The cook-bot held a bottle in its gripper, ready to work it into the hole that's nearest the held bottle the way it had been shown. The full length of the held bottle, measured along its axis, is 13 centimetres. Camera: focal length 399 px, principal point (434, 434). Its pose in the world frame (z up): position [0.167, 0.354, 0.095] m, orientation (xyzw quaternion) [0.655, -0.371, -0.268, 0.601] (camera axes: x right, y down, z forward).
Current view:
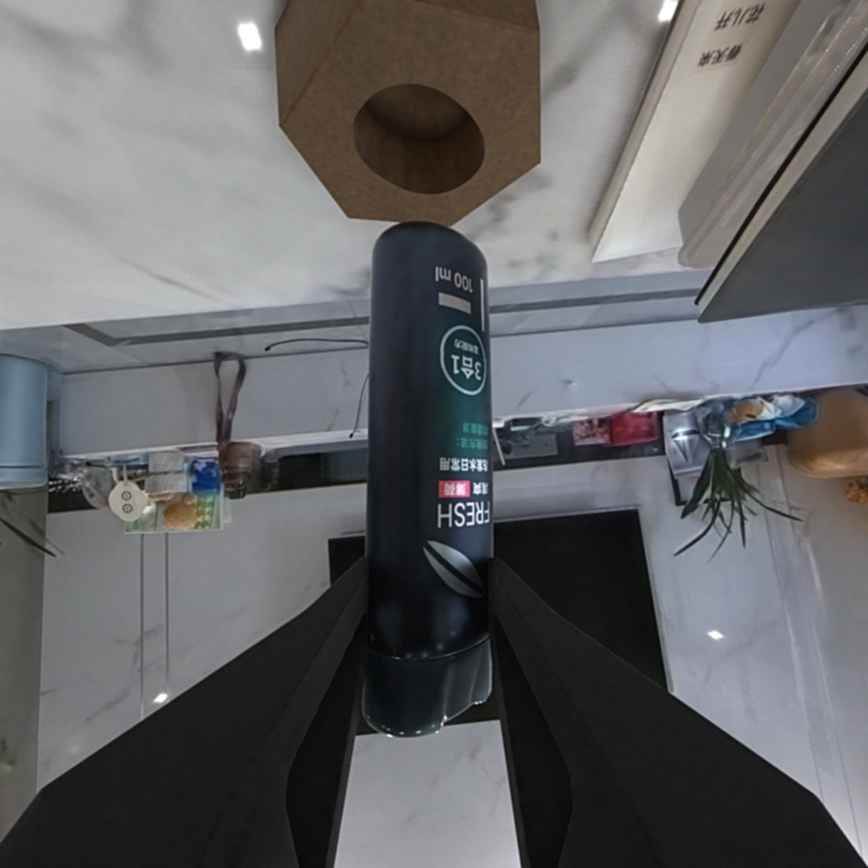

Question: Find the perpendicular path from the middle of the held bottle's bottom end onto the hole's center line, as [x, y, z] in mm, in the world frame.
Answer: [4.1, 3.0, 0.0]
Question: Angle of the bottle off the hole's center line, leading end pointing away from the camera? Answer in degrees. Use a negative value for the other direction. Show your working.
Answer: If it were straight, the bottle would be seen about 58° from end-on
It's seen about 59° from end-on
Its tail end leans 59 - 58 = 1° further from the camera, so its leading end points nearer to the camera
Final answer: -1
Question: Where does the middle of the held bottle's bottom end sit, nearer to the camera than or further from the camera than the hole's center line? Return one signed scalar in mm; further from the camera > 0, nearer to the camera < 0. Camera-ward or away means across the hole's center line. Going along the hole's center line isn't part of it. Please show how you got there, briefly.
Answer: Leading end at (431, 250), hole at (421, 147)
Gap along the axis ≈ 30.9 mm
Pushed straight in, it lands at (422, 161)
Its miss has a component of 13.4 px further from the camera
Scale that way ≈ 2.65 px/mm
Offset = 13.4 / 2.65 = 5.1 mm
Final answer: 5.1
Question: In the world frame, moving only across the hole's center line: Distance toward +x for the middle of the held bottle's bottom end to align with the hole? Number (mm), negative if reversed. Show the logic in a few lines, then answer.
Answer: Move to the right ≈ 0.2 mm, along [0.63, -0.78, 0.00]
Move further from the camera ≈ -5.1 mm, along [-0.78, -0.63, 0.00]
x: 0.2 × 0.63 + -5.1 × -0.78 = 4.1 mm
Final answer: 4.1
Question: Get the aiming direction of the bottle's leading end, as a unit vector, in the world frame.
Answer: [0.07, -0.07, -1.00]
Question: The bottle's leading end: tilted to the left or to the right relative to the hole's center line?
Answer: right
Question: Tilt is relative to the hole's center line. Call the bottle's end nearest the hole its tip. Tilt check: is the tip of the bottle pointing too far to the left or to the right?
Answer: right
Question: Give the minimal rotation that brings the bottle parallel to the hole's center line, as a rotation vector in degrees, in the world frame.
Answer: [4, 4, 0]
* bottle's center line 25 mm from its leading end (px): (431, 328)
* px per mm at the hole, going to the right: 3.3
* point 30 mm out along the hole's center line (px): (430, 238)
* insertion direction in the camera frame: [-0.09, -0.99, 0.13]
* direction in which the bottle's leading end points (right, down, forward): [0.00, -0.99, 0.12]
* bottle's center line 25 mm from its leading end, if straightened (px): (439, 328)
